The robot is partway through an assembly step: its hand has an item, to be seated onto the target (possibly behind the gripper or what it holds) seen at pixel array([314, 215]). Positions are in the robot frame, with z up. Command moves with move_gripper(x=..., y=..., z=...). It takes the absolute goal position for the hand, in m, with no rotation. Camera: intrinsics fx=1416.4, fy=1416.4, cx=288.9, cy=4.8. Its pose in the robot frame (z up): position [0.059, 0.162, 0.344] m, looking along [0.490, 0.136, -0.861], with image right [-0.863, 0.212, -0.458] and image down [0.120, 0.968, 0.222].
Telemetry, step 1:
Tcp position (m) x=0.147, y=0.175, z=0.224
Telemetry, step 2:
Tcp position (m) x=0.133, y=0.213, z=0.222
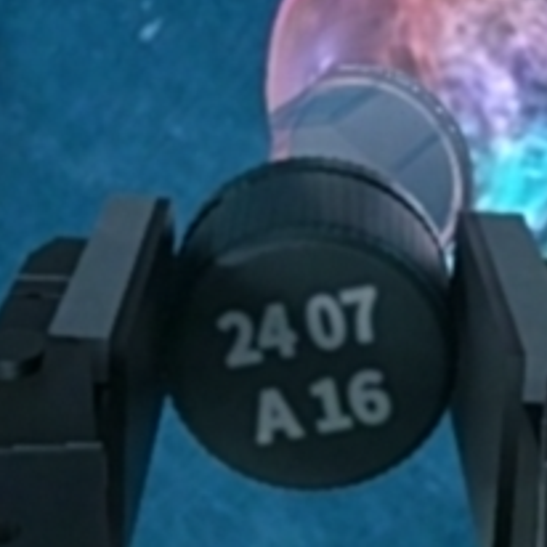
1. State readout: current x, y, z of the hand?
x=0.133, y=0.213, z=0.222
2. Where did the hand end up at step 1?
x=0.147, y=0.175, z=0.224
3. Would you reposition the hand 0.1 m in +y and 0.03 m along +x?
move_gripper(x=0.163, y=0.313, z=0.222)
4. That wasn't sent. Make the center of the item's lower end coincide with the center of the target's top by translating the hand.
move_gripper(x=0.135, y=0.207, z=0.215)
